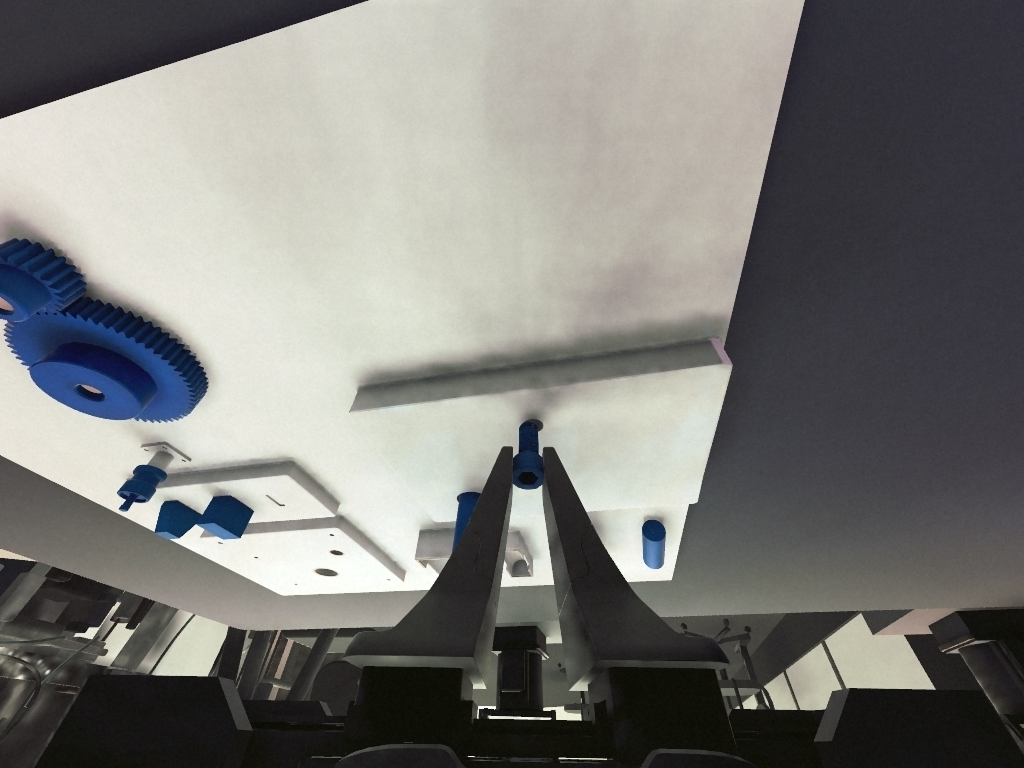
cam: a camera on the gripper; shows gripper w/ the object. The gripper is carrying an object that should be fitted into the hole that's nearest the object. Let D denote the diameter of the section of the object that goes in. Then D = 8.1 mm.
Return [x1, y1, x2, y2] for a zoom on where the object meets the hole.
[460, 400, 570, 510]
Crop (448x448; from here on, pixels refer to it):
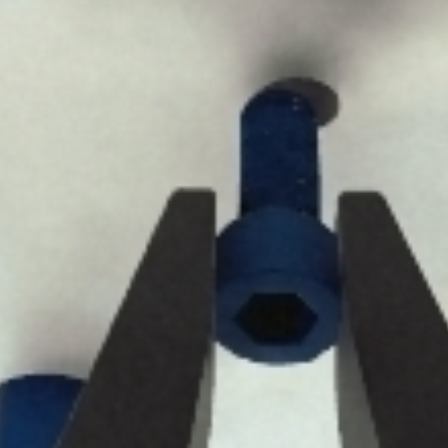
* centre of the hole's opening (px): (296, 106)
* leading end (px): (278, 114)
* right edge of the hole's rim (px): (340, 106)
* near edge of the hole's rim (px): (296, 78)
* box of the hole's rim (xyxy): [253, 79, 339, 132]
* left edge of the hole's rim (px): (253, 106)
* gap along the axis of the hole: 1 mm
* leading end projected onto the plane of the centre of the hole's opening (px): (278, 103)
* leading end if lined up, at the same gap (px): (296, 117)
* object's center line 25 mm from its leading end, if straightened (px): (278, 328)

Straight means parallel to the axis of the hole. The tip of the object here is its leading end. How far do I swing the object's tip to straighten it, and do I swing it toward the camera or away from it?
11.9°, toward the camera

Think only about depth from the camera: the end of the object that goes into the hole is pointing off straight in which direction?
Away from the camera
